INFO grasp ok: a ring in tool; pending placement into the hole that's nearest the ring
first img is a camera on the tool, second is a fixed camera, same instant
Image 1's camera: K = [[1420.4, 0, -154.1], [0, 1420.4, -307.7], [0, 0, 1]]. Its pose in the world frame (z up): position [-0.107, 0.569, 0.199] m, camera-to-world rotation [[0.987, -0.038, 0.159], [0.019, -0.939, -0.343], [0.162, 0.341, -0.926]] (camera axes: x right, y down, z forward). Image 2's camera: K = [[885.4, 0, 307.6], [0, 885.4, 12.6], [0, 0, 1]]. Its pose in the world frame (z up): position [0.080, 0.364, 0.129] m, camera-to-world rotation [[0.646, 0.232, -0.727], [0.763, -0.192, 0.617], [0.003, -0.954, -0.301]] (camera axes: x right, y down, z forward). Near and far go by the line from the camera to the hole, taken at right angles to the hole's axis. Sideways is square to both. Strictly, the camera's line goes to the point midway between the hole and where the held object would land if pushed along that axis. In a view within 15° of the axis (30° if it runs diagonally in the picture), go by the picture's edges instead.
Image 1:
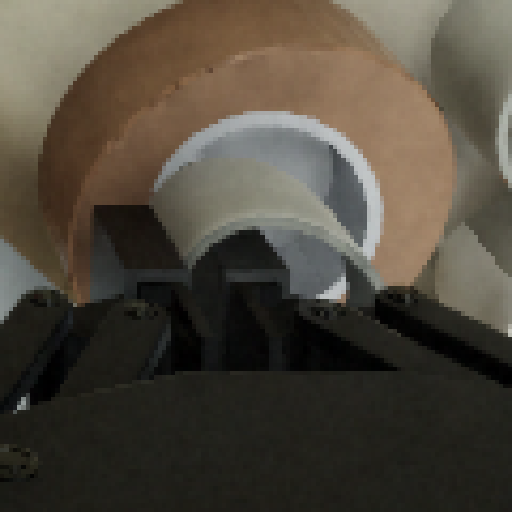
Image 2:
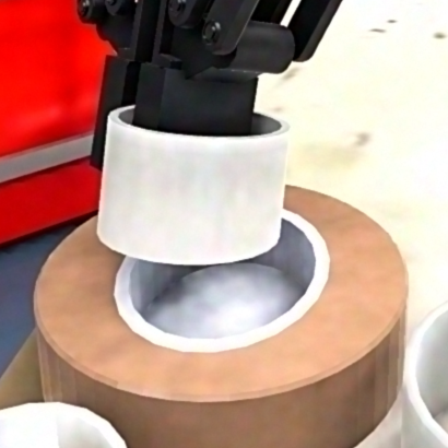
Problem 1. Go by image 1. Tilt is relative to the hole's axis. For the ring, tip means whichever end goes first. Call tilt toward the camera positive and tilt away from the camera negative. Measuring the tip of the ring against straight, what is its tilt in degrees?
-17°

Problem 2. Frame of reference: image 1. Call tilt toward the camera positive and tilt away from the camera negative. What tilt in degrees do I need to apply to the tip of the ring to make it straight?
+17°

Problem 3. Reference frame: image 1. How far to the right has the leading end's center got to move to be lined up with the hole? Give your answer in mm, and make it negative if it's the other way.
5.7

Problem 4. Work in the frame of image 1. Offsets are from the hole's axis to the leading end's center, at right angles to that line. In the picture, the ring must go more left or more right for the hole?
More right
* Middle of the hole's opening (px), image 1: [266, 221]
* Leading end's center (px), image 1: [246, 267]
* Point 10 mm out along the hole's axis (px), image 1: [299, 272]
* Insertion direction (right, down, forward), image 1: [-0.16, -0.34, 0.93]
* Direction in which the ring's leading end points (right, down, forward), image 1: [-0.02, -0.09, 1.00]
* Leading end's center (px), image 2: [190, 231]
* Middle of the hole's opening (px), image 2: [224, 266]
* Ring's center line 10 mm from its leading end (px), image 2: [197, 168]
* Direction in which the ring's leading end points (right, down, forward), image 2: [-0.10, 0.99, 0.03]
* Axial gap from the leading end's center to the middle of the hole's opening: 5.1 mm
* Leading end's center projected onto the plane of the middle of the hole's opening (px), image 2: [191, 259]
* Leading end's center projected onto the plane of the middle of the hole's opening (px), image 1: [231, 241]
